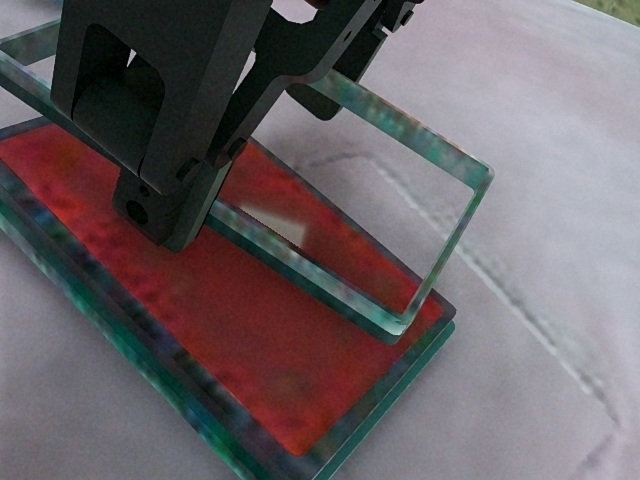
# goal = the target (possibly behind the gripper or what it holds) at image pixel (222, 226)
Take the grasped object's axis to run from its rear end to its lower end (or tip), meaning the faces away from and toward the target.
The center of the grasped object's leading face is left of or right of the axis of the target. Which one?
right
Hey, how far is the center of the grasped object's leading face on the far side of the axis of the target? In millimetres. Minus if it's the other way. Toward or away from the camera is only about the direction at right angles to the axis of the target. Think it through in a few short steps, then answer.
Lower end at [260, 138], target at [222, 226]
Gap along the axis ≈ 8.8 mm
Pushed straight on, it lands at [253, 160]
Its miss has a component of 72.1 px farther from the camera
Scale that way ≈ 2.38 px/mm
Offset = 72.1 / 2.38 = 30.3 mm
Final answer: 30.3
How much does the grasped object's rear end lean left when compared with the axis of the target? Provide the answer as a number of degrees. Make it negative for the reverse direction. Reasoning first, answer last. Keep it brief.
Lower end at [260, 138]
10 mm back along its center line: [267, 112]
If it were straight, that would be at [267, 111]
The difference has a component of 0.2 px right
At about 3.55 px/mm, that's 0.2 / 3.55 = 0.1 mm
Its rear end leans asin(0.1 / 10) = 1° that way, so its lower end points left
Final answer: -1
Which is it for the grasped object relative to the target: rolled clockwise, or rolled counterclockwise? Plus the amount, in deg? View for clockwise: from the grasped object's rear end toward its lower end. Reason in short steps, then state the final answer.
Across its lower end, its midline runs from [91, 31] to [445, 257]
Matched to the target, that would run from [120, 21] to [428, 279]
So it's rolled about 10° counterclockwise
Final answer: counterclockwise, 10 degrees
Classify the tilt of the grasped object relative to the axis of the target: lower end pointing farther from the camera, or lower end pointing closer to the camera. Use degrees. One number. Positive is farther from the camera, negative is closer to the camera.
1
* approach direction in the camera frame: [-0.29, 0.64, 0.71]
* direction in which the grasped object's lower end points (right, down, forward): [-0.30, 0.63, 0.72]
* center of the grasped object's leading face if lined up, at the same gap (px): [227, 204]
